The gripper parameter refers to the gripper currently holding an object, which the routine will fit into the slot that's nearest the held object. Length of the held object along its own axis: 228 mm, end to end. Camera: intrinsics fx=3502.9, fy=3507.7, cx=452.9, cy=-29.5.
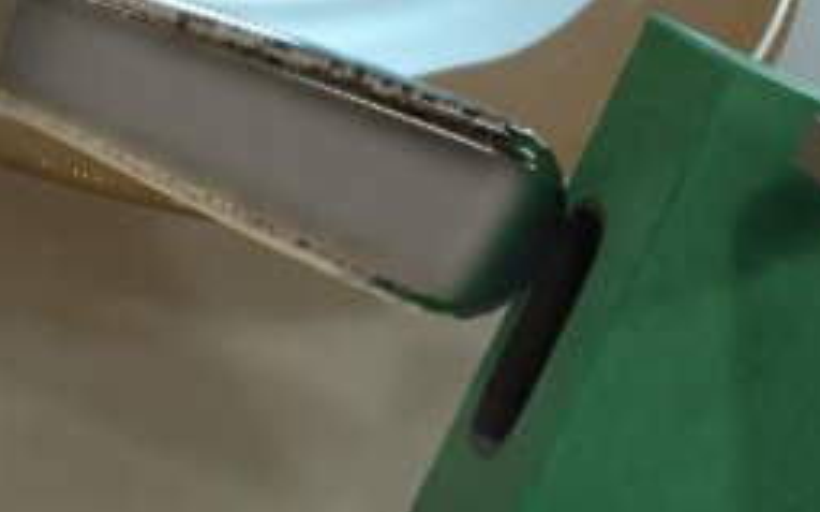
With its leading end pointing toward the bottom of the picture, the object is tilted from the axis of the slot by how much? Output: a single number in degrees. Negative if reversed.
0
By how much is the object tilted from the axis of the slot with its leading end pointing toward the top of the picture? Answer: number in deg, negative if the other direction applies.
0
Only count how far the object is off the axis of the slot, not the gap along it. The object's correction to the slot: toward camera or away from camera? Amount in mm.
Toward camera, 3.1 mm.
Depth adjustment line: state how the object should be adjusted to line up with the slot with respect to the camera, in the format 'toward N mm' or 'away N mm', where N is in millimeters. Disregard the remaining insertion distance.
toward 3.1 mm
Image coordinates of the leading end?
(545,250)
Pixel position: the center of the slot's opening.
(538,328)
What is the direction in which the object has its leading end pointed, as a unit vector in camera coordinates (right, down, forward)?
[0.86, 0.39, 0.33]
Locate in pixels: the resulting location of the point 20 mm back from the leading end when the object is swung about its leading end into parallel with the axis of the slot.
(349,166)
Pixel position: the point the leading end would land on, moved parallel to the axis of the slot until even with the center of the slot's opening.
(554,254)
